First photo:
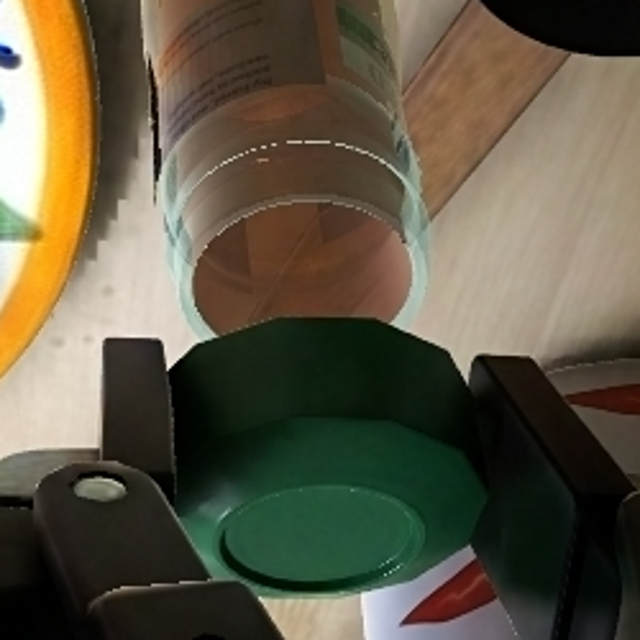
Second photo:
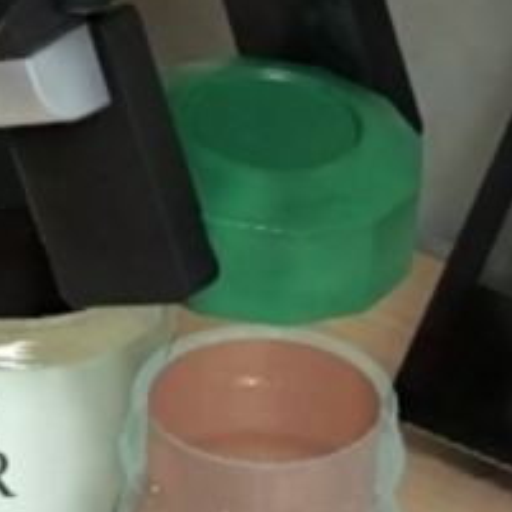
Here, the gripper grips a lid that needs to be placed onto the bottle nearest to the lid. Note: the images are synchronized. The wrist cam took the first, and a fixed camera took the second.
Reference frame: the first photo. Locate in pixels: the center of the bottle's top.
(302, 289)

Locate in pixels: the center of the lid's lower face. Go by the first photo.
(304, 419)

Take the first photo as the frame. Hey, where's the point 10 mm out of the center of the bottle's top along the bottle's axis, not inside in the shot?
(308, 340)

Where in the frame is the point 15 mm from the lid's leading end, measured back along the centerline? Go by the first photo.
(316, 524)

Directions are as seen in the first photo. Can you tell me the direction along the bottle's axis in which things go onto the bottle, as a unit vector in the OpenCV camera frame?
[0.03, -0.67, 0.74]

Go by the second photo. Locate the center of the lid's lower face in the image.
(255, 233)

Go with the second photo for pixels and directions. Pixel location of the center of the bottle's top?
(264, 394)

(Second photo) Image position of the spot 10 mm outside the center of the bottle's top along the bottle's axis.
(267, 330)

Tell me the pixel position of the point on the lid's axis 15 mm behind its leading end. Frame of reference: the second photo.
(269, 134)

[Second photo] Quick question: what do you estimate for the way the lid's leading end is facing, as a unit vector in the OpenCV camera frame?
[-0.11, 0.82, 0.56]

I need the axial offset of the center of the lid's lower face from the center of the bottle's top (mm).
25.2 mm

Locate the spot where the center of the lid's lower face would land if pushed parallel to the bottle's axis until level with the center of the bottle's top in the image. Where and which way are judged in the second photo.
(247, 398)

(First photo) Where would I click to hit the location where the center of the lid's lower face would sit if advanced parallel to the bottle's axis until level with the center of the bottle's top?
(288, 282)

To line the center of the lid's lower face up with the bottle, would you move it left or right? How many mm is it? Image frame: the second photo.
right, 2.1 mm

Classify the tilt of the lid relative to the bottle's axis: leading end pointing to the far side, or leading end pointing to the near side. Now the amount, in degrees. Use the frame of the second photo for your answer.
far side, 2°

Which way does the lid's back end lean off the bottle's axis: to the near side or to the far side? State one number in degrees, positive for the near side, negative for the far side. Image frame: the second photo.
2

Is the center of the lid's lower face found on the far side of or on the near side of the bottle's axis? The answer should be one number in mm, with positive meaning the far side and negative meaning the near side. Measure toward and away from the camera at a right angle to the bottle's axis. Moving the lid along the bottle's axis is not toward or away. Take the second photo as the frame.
-1.1

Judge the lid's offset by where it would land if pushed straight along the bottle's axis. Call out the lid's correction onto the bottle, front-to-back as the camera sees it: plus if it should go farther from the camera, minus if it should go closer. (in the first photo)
+1.6 mm

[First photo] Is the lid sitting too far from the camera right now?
No
